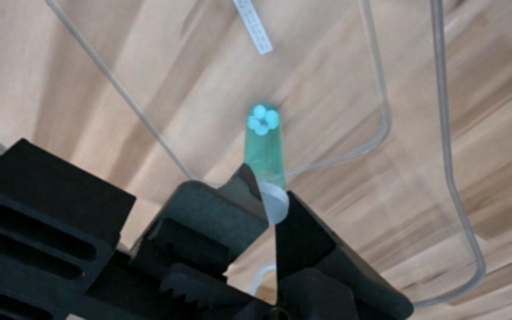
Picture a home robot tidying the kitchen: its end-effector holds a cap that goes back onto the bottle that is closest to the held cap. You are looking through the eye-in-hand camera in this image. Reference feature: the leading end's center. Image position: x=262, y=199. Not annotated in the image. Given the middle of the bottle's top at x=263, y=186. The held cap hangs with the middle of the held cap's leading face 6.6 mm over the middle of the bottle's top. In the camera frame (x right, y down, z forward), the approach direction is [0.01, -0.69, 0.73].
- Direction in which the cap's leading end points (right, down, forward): [0.15, -0.68, 0.72]
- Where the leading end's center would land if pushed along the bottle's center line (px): x=262, y=189
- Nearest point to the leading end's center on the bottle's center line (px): x=263, y=195

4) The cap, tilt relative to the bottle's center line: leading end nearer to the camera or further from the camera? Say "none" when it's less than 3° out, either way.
none

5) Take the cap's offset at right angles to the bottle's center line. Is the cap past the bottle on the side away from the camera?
Yes

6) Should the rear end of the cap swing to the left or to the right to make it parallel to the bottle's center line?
Right

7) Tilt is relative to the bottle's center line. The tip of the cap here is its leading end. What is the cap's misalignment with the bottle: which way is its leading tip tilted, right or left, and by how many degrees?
Right, 8 degrees
